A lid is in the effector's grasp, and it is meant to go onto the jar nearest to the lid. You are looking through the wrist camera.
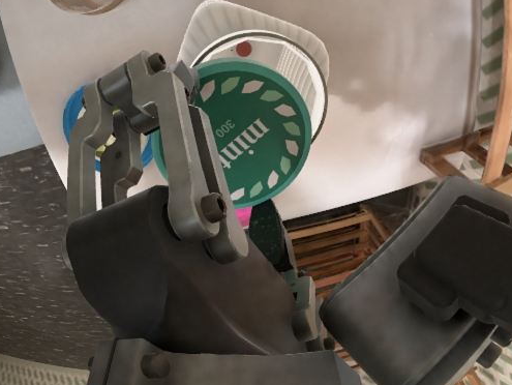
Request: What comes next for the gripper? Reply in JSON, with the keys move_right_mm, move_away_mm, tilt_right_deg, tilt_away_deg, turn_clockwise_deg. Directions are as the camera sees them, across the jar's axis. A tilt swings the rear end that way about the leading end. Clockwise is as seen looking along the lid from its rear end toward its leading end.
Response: {"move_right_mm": 17.5, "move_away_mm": -9.8, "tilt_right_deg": -2, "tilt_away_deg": 1, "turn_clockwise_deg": 0}
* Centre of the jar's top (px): (256, 108)
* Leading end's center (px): (231, 134)
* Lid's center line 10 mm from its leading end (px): (233, 142)
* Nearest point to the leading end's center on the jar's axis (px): (257, 110)
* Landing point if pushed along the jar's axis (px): (231, 132)
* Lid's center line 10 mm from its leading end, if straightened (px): (232, 142)
